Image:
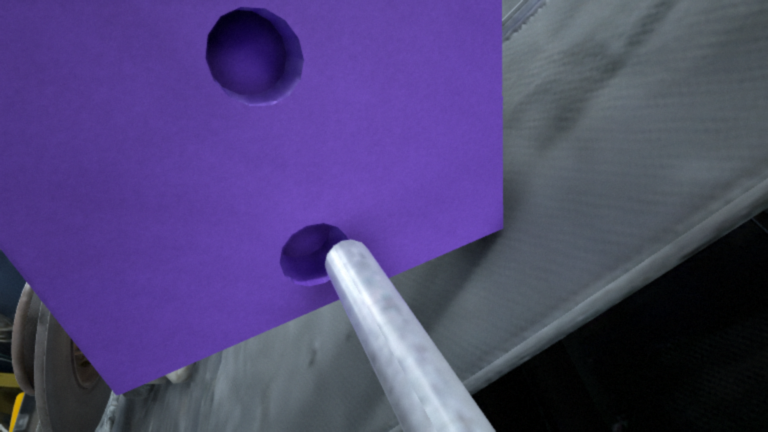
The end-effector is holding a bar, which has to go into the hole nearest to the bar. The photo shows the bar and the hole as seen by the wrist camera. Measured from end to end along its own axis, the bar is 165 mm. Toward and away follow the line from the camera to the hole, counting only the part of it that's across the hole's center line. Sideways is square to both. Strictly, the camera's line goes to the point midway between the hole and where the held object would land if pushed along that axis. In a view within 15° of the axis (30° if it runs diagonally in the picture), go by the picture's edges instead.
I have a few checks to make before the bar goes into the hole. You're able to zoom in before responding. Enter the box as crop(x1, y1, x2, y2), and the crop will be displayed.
crop(250, 190, 470, 410)
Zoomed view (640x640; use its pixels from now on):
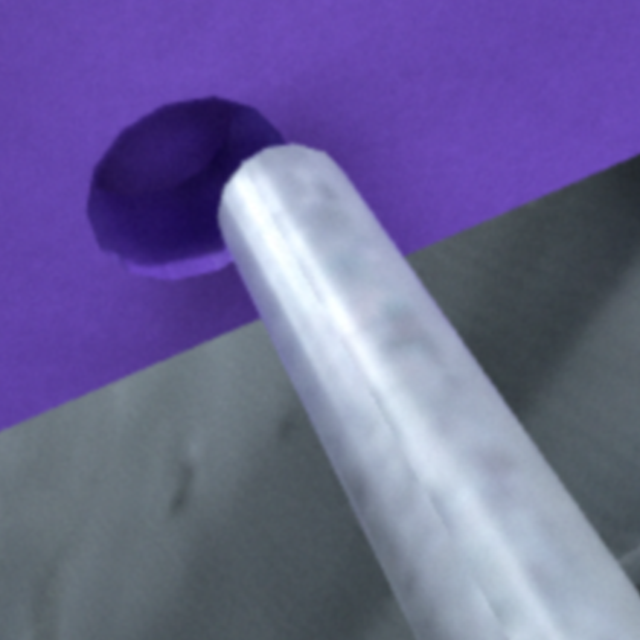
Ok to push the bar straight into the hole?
Not yet. Tilt the bar's back end 4° right, pivoting on its leading end. Move the bar 4.8 mm left. Then push it straight in.
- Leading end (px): (277, 194)
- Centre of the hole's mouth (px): (192, 191)
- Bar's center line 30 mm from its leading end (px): (465, 527)
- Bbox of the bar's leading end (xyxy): [212, 135, 340, 250]
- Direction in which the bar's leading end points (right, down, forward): [-0.37, -0.44, 0.82]
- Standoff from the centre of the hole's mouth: 6.0 mm
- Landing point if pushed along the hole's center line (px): (249, 154)
